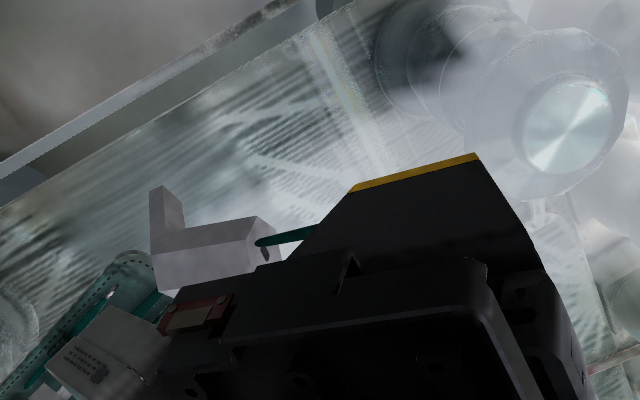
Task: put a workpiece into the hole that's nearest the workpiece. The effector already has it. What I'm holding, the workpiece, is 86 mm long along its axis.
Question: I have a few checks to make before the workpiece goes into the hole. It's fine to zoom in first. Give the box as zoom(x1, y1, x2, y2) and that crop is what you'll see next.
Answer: zoom(220, 190, 340, 310)
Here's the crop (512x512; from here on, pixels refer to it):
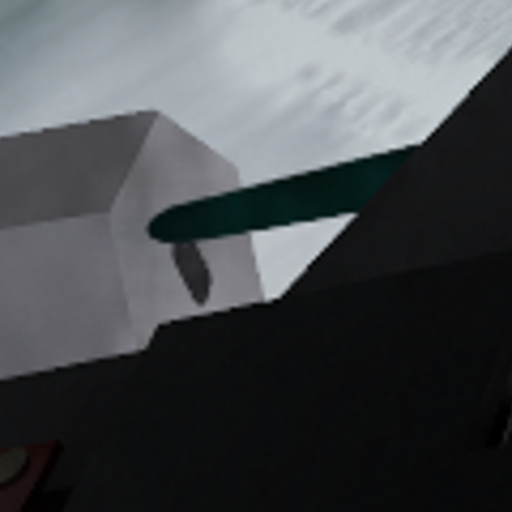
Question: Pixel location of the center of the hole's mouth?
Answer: (192, 266)
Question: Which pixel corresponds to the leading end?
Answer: (153, 230)
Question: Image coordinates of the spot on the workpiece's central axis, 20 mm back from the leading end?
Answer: (344, 188)
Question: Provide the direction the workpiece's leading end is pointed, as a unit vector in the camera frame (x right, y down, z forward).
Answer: [-0.82, 0.21, 0.53]
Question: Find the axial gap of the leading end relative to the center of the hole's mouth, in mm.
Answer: 1 mm
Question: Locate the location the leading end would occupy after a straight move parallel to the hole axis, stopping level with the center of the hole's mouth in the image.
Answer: (143, 232)
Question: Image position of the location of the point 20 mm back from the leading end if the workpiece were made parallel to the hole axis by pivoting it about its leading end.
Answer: (364, 196)
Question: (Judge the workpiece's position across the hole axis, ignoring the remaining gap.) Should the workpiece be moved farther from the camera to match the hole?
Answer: Yes
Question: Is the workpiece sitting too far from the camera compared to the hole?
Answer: No
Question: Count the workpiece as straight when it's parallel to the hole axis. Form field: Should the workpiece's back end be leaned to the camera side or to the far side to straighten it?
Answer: The back end should be leaned 9° to the far side.
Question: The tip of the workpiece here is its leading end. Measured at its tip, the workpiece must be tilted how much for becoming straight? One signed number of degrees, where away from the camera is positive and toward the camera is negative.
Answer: -9°
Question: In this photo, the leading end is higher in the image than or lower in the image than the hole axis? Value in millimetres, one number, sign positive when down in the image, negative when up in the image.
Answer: -4
